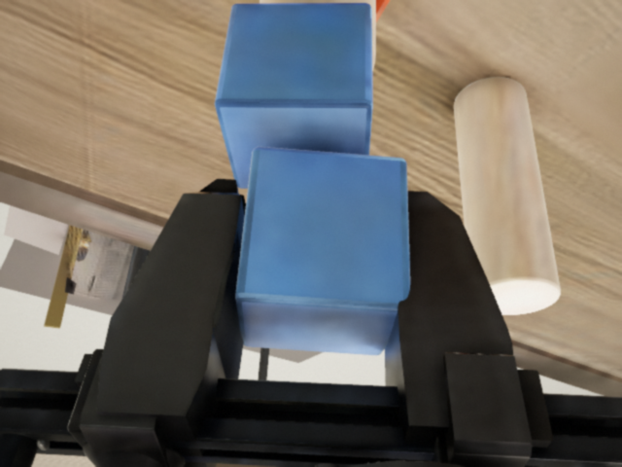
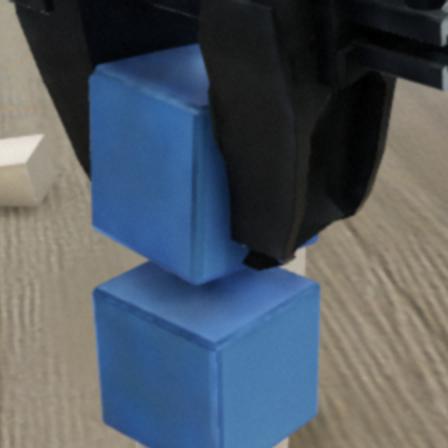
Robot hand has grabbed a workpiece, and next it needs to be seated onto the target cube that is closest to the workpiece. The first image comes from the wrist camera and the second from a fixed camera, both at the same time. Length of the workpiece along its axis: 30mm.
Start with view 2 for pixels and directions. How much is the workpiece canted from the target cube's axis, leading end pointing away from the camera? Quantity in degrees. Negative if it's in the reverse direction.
-2
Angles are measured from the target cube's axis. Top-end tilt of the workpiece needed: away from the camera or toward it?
The top end needs tilting 2° toward the camera.
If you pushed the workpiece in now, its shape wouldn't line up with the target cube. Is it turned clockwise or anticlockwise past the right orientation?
It's turned clockwise past it.
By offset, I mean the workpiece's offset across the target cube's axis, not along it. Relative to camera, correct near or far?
Near
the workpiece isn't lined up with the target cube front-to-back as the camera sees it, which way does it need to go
forward, toward the camera
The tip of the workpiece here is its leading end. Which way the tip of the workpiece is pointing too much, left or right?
It points too much to the left.
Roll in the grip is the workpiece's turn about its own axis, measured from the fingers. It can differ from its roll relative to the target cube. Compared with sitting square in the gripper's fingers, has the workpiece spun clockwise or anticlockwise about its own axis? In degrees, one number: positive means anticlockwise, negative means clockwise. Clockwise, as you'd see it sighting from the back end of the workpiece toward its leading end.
-5
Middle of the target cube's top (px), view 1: (297, 151)
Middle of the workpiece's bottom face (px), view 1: (323, 190)
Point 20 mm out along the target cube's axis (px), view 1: (290, 236)
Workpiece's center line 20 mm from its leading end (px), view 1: (319, 279)
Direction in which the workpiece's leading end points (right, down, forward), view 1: [0.05, -0.89, 0.45]
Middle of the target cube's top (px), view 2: (207, 285)
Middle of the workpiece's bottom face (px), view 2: (205, 236)
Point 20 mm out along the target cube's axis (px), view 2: (204, 179)
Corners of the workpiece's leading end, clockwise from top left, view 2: (88, 229), (214, 192), (321, 243), (195, 289)
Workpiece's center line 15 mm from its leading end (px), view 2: (208, 157)
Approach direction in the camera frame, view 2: [-0.04, 0.87, 0.49]
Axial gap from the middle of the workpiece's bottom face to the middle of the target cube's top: 5.4 mm
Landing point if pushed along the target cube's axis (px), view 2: (206, 263)
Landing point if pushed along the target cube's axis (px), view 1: (324, 169)
